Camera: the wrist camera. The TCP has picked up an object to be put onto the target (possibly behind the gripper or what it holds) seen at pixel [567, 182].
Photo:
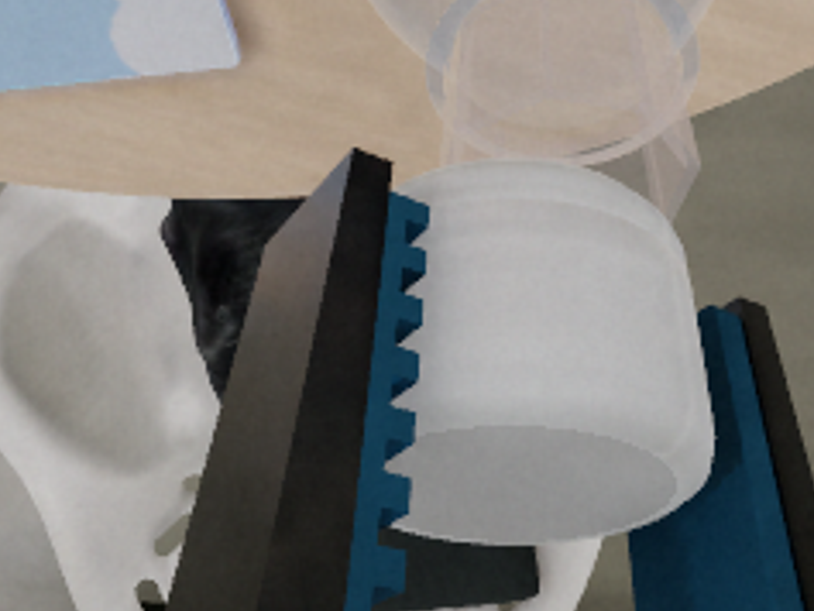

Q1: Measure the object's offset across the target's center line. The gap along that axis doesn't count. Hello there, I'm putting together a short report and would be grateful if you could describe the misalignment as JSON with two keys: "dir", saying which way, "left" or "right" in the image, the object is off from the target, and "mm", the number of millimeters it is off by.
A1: {"dir": "left", "mm": 5.9}
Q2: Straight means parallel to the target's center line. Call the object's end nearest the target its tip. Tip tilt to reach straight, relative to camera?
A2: 6° away from the camera.
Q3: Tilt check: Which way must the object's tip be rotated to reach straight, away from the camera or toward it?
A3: The tip must be rotated 6° away from the camera.
